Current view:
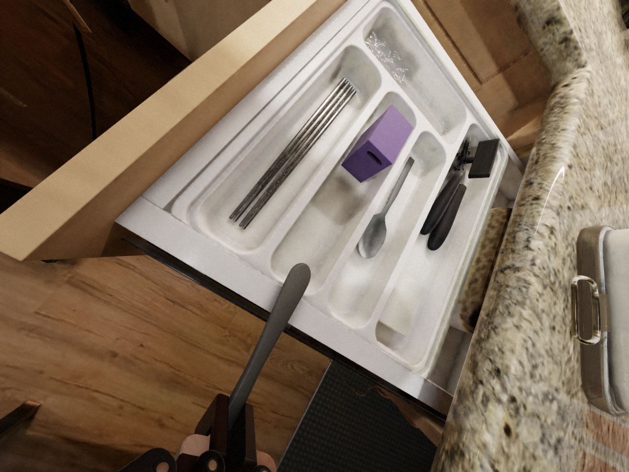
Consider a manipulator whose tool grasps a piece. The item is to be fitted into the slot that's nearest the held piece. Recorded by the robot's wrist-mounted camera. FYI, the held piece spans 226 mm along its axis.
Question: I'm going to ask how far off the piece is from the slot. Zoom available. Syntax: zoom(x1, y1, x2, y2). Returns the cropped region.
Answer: zoom(210, 100, 460, 350)
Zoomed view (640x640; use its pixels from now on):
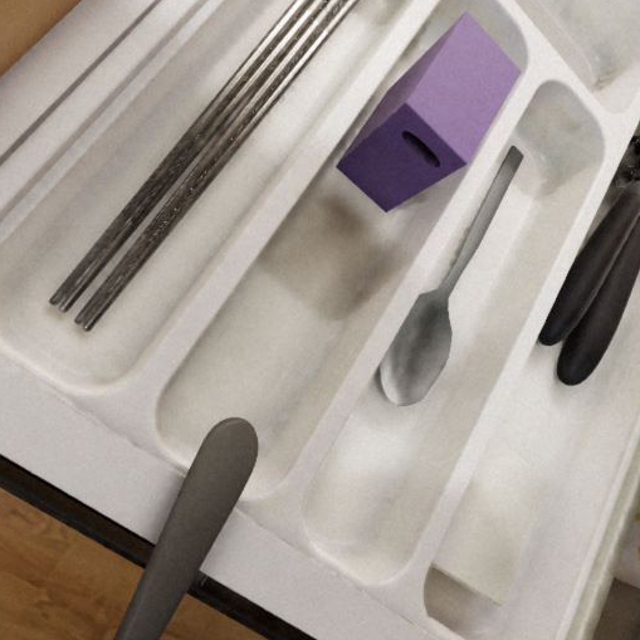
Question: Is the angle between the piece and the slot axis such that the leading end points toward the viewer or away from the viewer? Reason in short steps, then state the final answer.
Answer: If it were straight, the piece would be seen about 84° from end-on
It's seen about 72° from end-on
Its tail end leans 84 - 72 = 12° toward the viewer, so its leading end points away from the viewer
Answer: away
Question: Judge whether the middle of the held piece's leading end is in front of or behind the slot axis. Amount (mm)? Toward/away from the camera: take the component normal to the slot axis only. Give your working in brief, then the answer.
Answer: Leading end at (246, 420), slot at (421, 149)
Gap along the axis ≈ 130.6 mm
Pushed straight in, it lands at (414, 153)
Its miss has a component of 7.2 px away from the viewer
Scale that way ≈ 1.87 px/mm
Offset = 7.2 / 1.87 = 3.9 mm
Answer: behind, 3.9 mm
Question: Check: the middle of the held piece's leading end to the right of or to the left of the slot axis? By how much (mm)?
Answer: left, 1.4 mm
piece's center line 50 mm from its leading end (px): (170, 565)
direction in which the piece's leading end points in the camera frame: [0.42, -0.78, 0.46]
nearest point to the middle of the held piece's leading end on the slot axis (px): (250, 421)
